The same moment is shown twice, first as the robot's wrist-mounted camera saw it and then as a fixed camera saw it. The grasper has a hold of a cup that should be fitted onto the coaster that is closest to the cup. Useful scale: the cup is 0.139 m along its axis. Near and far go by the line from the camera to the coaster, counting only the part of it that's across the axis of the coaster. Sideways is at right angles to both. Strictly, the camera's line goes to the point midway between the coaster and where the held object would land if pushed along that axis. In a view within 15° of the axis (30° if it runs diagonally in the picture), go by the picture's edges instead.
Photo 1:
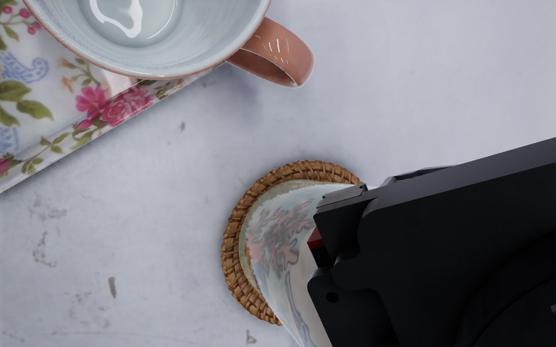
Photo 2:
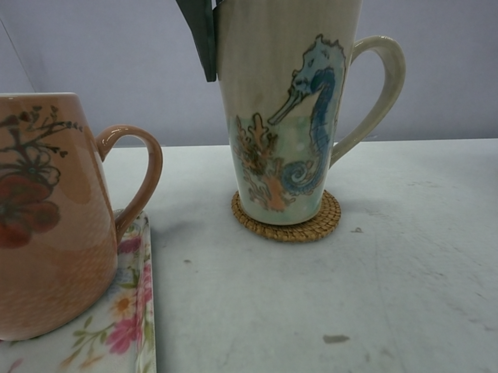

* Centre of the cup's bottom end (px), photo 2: (279, 201)
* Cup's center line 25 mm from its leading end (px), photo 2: (279, 178)
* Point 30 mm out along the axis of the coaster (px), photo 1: (330, 266)
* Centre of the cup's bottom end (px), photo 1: (297, 240)
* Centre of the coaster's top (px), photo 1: (308, 249)
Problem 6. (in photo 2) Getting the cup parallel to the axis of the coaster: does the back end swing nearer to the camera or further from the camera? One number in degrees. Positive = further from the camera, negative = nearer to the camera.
-2
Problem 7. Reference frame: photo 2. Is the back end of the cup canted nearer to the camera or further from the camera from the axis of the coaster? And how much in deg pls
2° further
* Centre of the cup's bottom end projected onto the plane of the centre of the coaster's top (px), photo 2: (279, 203)
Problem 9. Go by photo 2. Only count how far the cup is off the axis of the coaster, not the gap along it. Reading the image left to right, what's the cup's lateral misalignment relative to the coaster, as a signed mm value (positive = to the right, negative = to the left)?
-5.8 mm
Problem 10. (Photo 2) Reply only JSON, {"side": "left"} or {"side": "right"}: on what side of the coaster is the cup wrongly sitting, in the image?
{"side": "left"}
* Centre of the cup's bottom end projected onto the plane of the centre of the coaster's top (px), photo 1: (295, 239)
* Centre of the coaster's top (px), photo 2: (285, 199)
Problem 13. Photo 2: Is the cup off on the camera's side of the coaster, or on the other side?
the camera's side
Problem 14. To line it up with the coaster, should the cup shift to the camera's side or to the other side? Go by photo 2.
the other side
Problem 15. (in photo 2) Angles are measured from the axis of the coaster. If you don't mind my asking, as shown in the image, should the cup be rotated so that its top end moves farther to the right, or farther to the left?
Its top end should move 4° farther to the right.
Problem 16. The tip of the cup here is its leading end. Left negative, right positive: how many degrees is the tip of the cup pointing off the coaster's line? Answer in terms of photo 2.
4°
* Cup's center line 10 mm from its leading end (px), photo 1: (304, 244)
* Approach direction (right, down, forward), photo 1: [-0.36, -0.17, 0.92]
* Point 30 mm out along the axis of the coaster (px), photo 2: (288, 172)
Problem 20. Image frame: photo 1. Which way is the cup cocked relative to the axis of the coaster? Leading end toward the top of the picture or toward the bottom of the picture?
Down
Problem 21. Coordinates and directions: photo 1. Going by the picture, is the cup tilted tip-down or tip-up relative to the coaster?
tip-down
